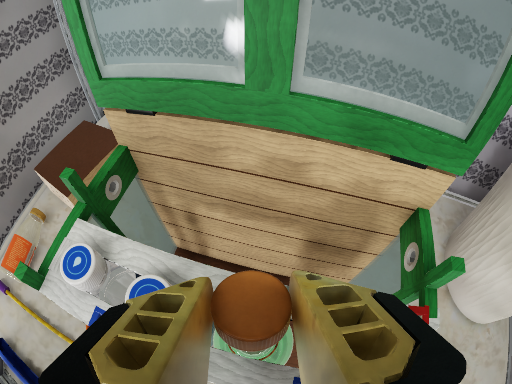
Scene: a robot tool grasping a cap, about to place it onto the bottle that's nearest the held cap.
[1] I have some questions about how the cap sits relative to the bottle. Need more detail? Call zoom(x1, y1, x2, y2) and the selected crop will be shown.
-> zoom(180, 250, 310, 380)
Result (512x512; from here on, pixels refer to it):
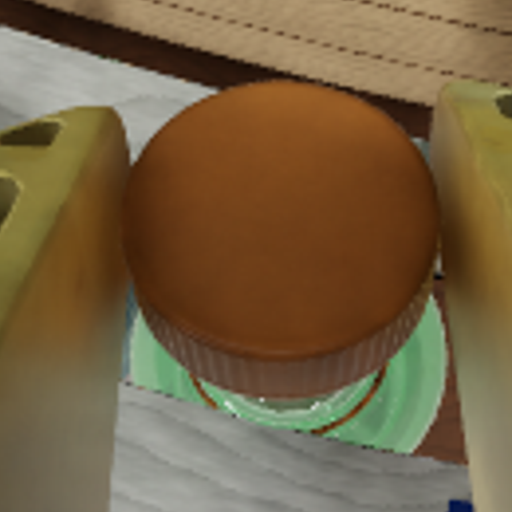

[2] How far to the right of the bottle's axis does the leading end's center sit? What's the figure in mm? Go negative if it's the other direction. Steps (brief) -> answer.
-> Leading end at (282, 261), bottle at (286, 333)
Gap along the axis ≈ 35.6 mm
Pushed straight on, it lands at (282, 300)
Its miss has a component of 4.0 px to the left
Scale that way ≈ 7.57 px/mm
Offset = 4.0 / 7.57 = 0.5 mm
Answer: -0.5

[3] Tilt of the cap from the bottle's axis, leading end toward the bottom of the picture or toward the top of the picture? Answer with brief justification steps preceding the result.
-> Leading end at (282, 261)
10 mm back along its center line: (280, 218)
If it were straight, that would be at (282, 245)
The difference has a component of 27.2 px toward the top of the picture
At about 10.42 px/mm, that's 27.2 / 10.42 = 2.6 mm
Its rear end leans asin(2.6 / 10) = 15° that way, so its leading end points toward the bottom of the picture
Answer: Down

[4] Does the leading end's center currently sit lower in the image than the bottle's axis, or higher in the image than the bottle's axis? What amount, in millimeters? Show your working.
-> Leading end at (282, 261), bottle at (286, 333)
Gap along the axis ≈ 35.6 mm
Pushed straight on, it lands at (282, 300)
Its miss has a component of 33.4 px toward the top of the picture
Scale that way ≈ 7.16 px/mm
Offset = 33.4 / 7.16 = 4.7 mm
Answer: 4.7 mm higher

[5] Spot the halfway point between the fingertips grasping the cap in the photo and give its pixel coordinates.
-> (278, 138)

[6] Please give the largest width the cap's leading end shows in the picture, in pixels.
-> 300

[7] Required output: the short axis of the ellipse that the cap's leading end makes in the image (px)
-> 263

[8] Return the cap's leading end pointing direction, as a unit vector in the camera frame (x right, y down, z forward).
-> [0.00, 0.79, 0.62]

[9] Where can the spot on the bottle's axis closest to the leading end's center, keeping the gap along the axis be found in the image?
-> (287, 306)
